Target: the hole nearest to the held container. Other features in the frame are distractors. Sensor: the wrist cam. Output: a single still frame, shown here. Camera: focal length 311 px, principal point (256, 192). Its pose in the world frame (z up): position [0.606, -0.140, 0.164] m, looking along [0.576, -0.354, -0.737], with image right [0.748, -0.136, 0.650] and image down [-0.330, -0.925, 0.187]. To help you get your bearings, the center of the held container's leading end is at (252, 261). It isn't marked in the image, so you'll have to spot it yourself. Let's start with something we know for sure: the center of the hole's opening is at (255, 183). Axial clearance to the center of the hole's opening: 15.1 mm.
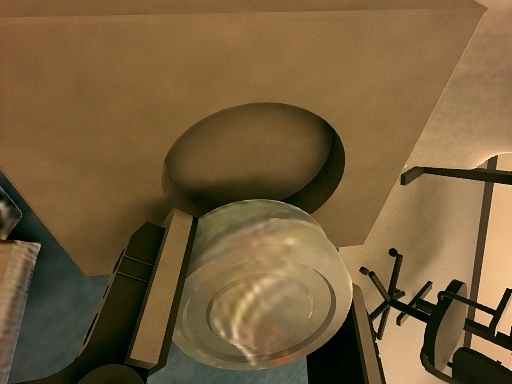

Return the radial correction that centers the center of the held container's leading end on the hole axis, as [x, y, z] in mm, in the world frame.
[-1.6, 18.7, 11.0]

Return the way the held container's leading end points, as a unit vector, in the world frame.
[0.57, 0.18, -0.80]

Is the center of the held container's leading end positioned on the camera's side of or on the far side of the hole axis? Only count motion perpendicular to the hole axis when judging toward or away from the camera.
Far side

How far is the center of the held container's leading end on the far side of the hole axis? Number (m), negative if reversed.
0.0210

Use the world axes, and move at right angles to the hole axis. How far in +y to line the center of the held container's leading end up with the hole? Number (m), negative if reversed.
0.0187

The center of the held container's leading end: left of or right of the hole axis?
Left

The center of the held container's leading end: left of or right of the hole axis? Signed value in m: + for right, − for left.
-0.0056

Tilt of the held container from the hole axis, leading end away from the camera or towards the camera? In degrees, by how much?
Away, 17.1°

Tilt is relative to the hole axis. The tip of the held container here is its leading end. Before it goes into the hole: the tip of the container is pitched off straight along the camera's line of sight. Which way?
Away from the lens
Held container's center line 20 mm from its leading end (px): (260, 311)
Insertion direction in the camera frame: [-0.15, -0.73, 0.66]
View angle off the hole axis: 46.9°
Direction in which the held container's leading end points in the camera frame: [-0.12, -0.51, 0.85]
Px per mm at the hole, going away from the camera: 2.2
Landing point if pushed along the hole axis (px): (246, 224)
